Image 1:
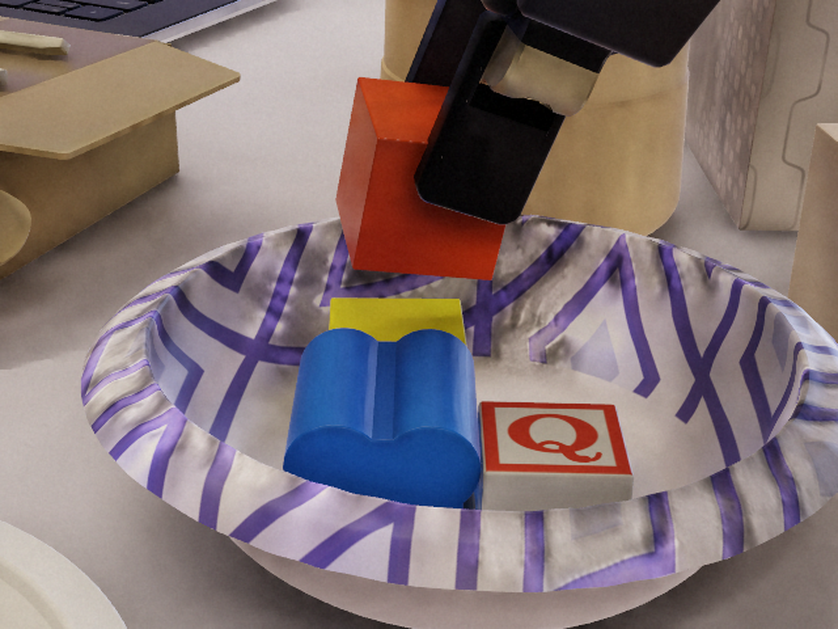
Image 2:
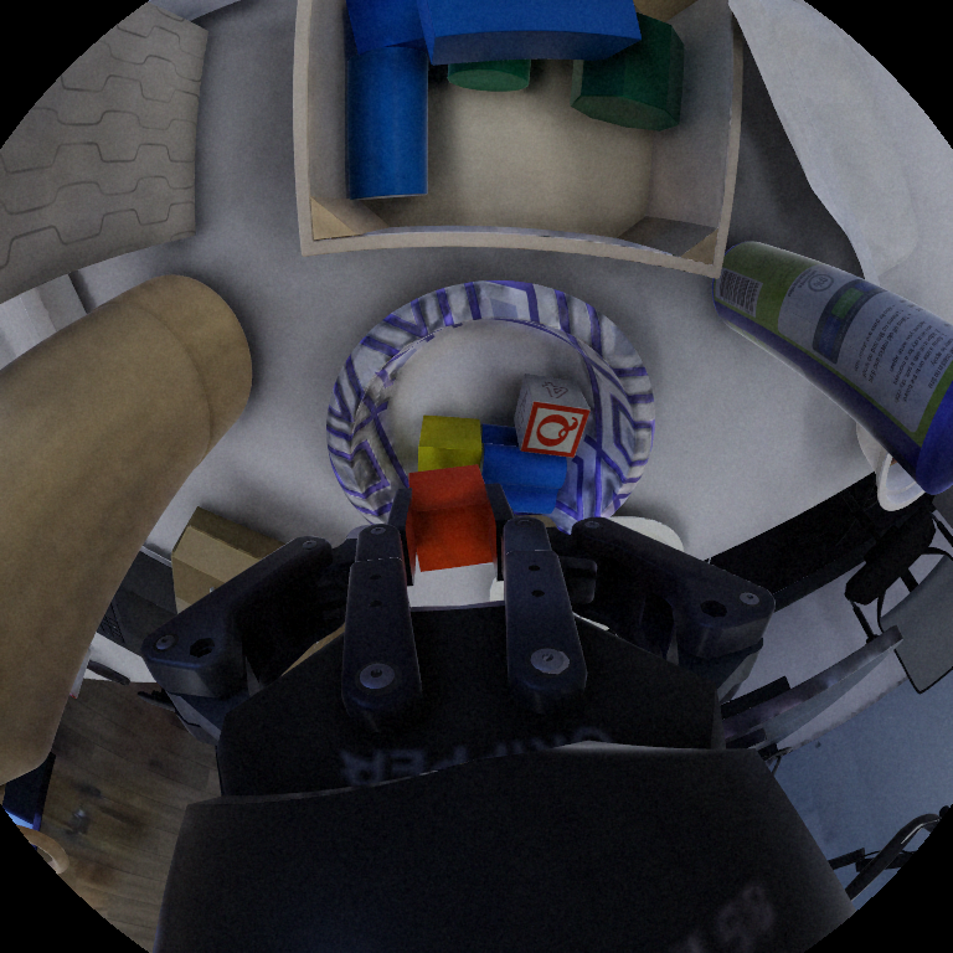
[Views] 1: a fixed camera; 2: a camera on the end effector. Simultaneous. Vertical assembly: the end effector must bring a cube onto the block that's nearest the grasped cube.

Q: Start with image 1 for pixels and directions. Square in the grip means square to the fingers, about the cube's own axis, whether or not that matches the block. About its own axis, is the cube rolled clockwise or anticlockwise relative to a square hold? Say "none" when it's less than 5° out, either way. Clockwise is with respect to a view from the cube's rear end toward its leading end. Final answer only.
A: none
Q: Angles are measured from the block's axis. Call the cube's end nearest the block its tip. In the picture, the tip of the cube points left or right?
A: left
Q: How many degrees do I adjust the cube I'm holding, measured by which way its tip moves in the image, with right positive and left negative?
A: 10°
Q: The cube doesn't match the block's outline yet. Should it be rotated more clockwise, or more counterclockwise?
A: It should be rotated more clockwise.
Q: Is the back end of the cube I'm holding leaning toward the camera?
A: Yes.
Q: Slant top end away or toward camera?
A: away
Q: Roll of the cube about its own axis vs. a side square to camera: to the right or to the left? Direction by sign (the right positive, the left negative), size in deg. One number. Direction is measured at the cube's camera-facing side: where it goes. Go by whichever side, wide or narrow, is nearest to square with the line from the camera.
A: 15
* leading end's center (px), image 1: (411, 239)
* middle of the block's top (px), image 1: (396, 325)
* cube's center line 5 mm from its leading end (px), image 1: (415, 218)
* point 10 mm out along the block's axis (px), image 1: (397, 283)
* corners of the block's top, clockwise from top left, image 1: (329, 296), (460, 297), (469, 357), (326, 357)
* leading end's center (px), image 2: (446, 497)
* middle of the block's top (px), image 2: (448, 473)
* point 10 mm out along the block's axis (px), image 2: (447, 487)
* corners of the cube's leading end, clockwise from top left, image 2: (408, 472), (478, 463), (481, 520), (417, 528)
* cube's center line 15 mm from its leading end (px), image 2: (450, 517)
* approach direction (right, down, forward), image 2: [-0.04, -0.63, 0.78]
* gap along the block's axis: 19.7 mm
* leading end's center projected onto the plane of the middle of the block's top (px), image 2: (447, 469)
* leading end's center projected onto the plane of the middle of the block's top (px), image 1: (409, 324)
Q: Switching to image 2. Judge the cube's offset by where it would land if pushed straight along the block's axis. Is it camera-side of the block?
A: Yes.
